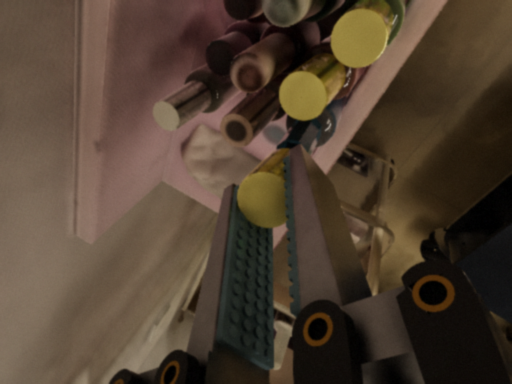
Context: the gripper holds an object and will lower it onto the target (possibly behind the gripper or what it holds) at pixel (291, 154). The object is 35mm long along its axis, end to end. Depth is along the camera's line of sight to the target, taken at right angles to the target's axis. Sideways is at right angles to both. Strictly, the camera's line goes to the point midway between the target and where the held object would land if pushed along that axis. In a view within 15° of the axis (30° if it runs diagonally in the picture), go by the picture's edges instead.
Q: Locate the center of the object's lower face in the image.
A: (286, 171)

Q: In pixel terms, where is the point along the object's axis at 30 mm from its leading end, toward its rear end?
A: (268, 195)

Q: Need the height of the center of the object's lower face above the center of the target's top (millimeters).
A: 17.2 mm

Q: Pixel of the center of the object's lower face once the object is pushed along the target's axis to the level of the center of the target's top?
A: (296, 153)

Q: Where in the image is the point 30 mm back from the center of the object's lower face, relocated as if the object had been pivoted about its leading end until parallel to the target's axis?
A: (262, 212)

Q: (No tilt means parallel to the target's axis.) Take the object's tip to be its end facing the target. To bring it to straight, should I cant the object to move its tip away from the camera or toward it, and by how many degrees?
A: Tip toward the camera, 14°

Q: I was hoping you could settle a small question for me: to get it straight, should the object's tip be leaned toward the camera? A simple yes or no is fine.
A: Yes

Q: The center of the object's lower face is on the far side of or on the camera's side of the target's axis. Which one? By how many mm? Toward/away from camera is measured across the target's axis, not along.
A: camera's side, 1.8 mm

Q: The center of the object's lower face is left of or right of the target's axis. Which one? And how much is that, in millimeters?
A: right, 1.7 mm

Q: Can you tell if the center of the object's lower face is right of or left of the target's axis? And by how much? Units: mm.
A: right, 1.7 mm
